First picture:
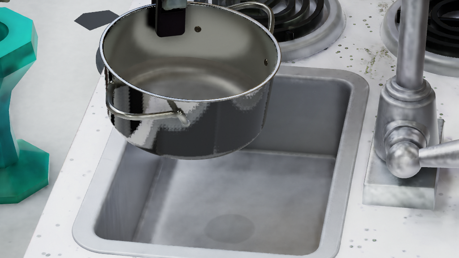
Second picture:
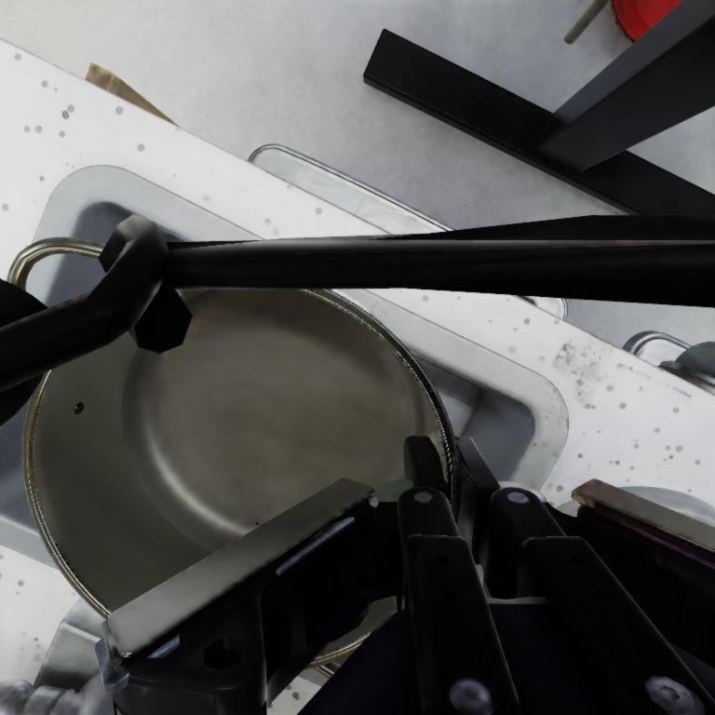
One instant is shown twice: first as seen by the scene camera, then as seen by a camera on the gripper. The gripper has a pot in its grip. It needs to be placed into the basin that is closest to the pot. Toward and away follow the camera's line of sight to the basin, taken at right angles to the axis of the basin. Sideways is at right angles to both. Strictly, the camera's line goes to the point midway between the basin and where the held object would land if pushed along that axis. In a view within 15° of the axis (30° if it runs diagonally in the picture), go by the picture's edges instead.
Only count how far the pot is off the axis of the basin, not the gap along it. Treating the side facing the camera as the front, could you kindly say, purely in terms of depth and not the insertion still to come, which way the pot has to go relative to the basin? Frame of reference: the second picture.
Toward the back
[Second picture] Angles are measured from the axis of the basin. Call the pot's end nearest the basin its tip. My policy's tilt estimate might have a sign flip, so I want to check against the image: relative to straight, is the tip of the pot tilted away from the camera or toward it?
The tip is tilted toward the camera.
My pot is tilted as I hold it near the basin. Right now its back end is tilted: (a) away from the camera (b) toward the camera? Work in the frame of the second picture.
a
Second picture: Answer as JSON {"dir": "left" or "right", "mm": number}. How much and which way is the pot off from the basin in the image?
{"dir": "right", "mm": 1.8}
